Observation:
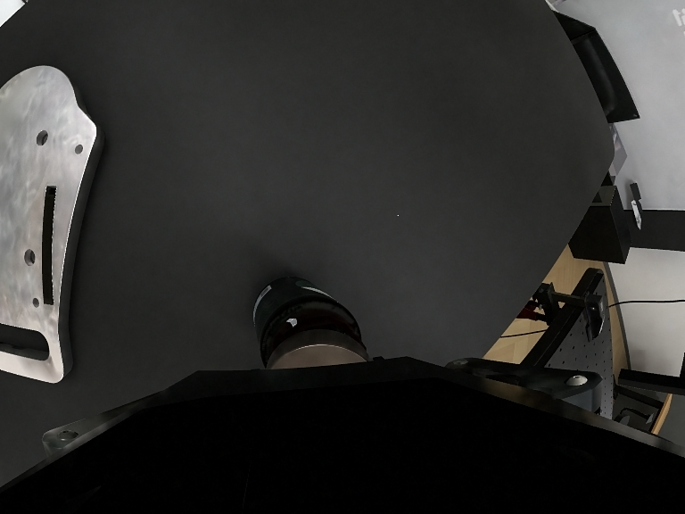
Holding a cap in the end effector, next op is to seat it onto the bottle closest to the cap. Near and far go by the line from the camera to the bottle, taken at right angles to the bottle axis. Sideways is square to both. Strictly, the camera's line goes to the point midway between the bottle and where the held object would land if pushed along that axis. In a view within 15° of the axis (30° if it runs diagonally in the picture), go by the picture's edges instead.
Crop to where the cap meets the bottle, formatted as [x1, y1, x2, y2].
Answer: [180, 240, 390, 450]
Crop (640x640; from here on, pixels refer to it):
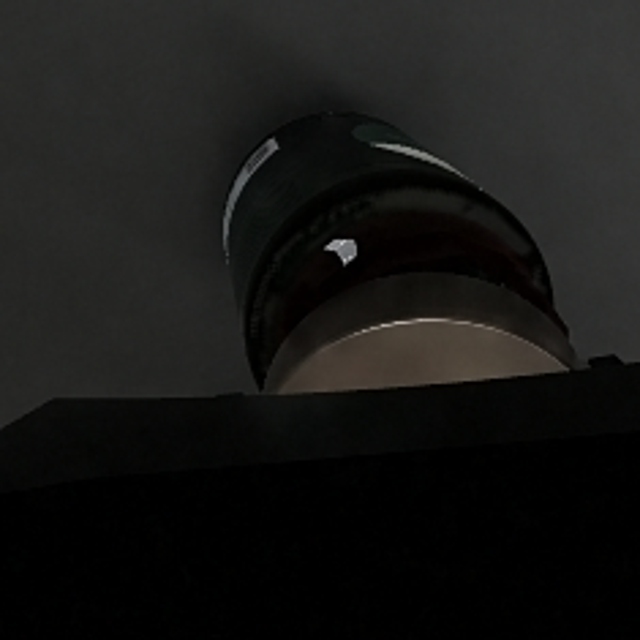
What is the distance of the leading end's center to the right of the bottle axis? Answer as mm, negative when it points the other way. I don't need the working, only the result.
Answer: -6
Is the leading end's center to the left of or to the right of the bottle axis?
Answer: Left
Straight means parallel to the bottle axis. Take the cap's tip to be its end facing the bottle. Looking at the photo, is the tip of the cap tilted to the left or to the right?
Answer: To the right.
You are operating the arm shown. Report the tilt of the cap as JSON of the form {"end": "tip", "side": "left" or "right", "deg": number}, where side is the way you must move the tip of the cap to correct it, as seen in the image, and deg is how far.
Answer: {"end": "tip", "side": "left", "deg": 12}
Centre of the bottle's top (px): (443, 386)
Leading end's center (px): (426, 422)
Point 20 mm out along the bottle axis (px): (479, 438)
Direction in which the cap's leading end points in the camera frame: [-0.11, -0.13, 0.99]
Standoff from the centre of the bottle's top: 8 mm
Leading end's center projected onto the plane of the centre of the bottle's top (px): (414, 402)
